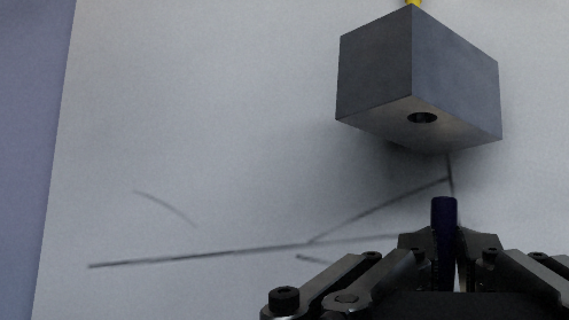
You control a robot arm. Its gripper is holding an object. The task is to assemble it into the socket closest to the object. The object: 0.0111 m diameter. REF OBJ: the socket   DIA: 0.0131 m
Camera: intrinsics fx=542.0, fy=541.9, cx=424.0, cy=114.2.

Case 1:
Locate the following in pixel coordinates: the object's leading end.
(444, 199)
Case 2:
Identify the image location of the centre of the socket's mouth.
(422, 117)
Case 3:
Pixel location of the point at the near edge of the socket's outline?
(422, 112)
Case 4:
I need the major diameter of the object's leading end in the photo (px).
27 px
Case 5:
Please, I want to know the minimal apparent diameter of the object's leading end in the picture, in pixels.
6 px
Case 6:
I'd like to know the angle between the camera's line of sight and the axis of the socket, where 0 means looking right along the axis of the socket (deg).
68°
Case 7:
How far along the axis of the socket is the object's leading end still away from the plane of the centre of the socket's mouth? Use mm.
34.1 mm
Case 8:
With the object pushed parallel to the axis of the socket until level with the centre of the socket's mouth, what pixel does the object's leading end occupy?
(442, 122)
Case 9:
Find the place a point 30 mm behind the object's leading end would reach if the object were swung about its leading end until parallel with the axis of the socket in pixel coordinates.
(445, 273)
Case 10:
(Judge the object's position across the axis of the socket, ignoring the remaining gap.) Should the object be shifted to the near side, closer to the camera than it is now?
Yes
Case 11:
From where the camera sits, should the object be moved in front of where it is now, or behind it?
in front
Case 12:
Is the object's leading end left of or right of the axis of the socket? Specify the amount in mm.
Right, 8.8 mm
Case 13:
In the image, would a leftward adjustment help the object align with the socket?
Yes
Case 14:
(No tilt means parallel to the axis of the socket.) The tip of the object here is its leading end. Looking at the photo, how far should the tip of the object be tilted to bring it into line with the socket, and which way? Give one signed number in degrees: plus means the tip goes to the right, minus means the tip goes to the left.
-2°
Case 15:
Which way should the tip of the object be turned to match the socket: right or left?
Left
